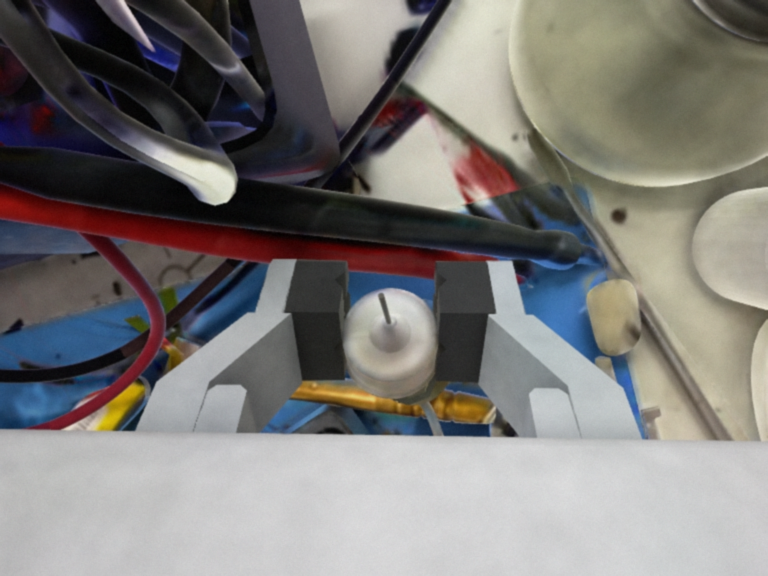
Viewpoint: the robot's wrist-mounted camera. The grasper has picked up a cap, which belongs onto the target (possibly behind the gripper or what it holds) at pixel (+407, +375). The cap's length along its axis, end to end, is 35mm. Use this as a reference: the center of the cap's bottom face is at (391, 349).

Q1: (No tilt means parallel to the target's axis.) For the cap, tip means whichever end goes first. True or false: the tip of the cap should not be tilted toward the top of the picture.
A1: False

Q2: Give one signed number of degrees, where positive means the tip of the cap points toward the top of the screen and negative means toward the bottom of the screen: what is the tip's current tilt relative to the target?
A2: -26

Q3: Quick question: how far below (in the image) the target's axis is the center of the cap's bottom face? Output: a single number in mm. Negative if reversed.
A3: -8.8

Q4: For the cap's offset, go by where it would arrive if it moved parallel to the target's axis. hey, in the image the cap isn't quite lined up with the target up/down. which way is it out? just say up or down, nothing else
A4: up

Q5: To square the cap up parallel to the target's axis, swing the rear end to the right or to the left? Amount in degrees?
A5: 5 degrees left

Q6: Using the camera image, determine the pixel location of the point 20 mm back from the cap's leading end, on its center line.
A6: (389, 320)

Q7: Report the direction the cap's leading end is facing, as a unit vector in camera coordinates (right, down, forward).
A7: [0.03, 0.35, 0.94]

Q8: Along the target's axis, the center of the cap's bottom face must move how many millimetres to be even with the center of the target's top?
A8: 14.0 mm

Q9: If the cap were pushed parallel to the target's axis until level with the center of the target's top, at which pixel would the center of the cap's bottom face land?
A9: (398, 336)

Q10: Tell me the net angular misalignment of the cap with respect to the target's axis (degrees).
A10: 26
